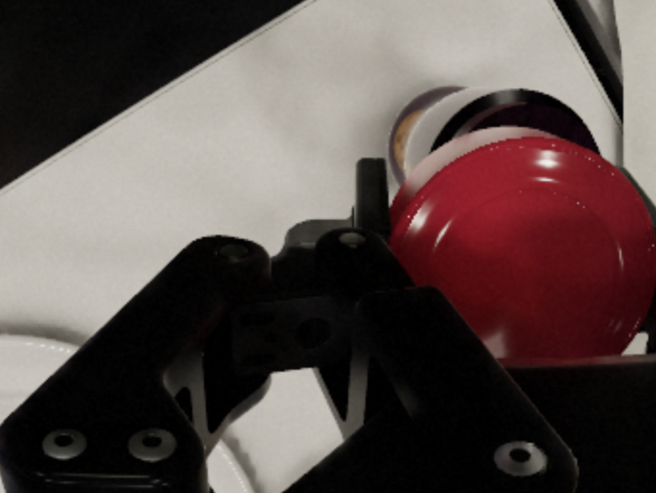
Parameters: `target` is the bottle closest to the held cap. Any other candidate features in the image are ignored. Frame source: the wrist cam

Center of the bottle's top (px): [528, 188]
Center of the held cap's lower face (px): [504, 249]
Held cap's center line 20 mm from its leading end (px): [525, 277]
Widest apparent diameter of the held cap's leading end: 247 px
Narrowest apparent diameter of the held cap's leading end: 229 px
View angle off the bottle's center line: 18°
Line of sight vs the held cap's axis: 18°
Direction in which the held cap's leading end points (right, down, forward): [0.02, 0.00, 1.00]
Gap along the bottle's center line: 35.3 mm
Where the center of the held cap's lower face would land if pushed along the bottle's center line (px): [468, 217]
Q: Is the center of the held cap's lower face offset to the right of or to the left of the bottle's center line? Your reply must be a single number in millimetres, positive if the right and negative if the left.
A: -15.1
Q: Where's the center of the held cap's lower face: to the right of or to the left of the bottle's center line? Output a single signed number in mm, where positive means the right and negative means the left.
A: -15.1
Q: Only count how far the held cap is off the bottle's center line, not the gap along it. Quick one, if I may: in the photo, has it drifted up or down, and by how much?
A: Down, 6.8 mm
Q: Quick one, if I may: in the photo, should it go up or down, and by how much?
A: Up, 6.8 mm
